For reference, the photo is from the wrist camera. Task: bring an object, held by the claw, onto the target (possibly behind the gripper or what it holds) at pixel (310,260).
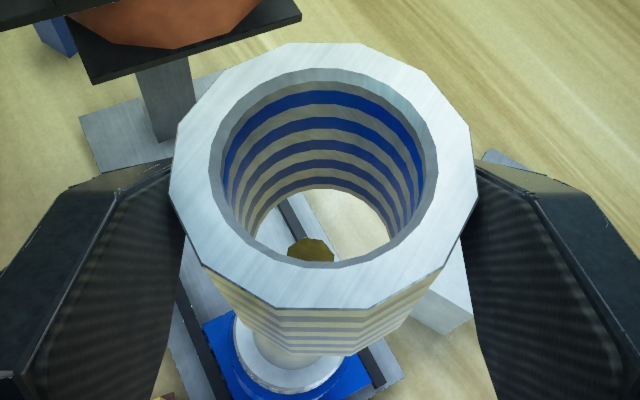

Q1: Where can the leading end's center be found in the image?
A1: (322, 252)
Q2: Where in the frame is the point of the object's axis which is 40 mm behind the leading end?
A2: (323, 171)
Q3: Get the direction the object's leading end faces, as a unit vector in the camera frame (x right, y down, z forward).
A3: [0.00, 0.42, 0.91]
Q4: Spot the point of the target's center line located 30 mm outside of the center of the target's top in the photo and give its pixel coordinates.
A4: (324, 206)
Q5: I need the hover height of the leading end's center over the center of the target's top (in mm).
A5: 4 mm
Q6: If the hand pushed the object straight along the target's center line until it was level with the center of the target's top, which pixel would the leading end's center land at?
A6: (320, 259)
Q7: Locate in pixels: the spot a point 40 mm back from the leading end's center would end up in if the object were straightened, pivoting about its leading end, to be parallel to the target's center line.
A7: (349, 166)
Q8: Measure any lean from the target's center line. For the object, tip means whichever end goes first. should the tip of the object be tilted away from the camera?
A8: no
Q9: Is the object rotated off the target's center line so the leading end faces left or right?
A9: Right
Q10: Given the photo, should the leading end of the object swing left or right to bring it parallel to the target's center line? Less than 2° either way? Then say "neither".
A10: Left
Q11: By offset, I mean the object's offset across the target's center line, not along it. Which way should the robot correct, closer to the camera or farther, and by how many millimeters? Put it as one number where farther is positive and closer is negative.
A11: -1 mm
